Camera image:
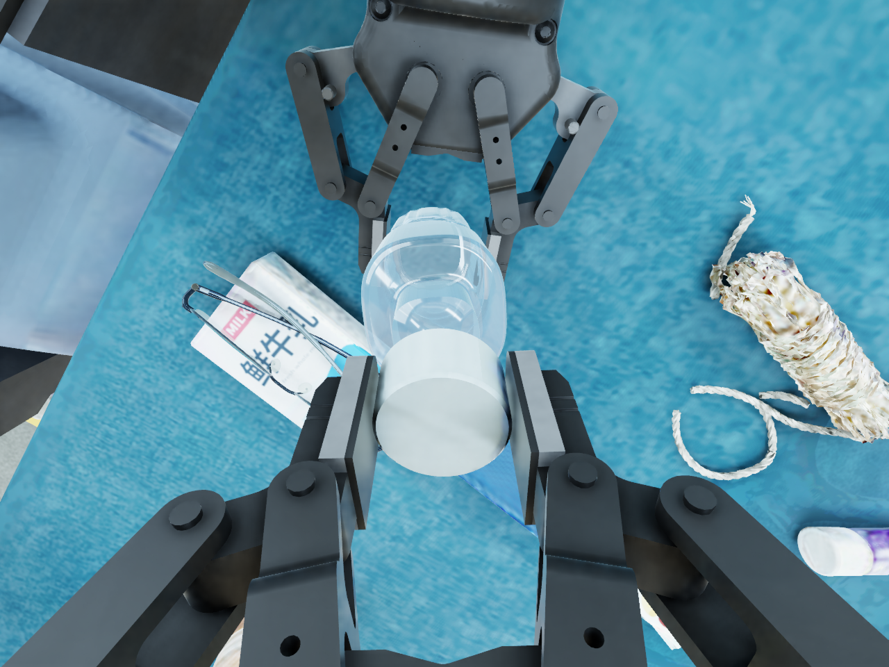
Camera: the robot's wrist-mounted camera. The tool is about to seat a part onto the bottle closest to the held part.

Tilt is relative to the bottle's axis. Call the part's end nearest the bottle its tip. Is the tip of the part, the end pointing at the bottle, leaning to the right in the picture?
Yes
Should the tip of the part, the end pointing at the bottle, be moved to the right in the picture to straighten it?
No
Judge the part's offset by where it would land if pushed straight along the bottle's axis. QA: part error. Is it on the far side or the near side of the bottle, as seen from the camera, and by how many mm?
Far side, 7.5 mm
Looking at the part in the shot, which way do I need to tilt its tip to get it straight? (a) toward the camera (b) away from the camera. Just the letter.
b
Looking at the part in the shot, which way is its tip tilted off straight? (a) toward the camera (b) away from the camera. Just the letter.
a
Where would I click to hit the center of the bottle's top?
(436, 341)
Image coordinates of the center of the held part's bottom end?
(442, 381)
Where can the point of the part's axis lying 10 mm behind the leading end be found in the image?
(442, 407)
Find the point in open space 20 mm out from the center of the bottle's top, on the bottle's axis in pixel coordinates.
(438, 365)
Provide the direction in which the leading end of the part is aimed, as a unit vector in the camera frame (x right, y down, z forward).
[0.00, -0.56, 0.83]
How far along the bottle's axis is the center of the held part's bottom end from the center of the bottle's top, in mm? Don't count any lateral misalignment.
12.5 mm
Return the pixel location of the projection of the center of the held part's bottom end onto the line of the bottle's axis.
(437, 355)
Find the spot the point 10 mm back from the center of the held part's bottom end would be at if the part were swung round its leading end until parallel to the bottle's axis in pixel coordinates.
(443, 397)
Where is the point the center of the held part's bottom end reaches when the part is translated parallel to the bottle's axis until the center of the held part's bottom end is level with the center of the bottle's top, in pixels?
(440, 365)
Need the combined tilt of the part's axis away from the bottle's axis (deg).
17°
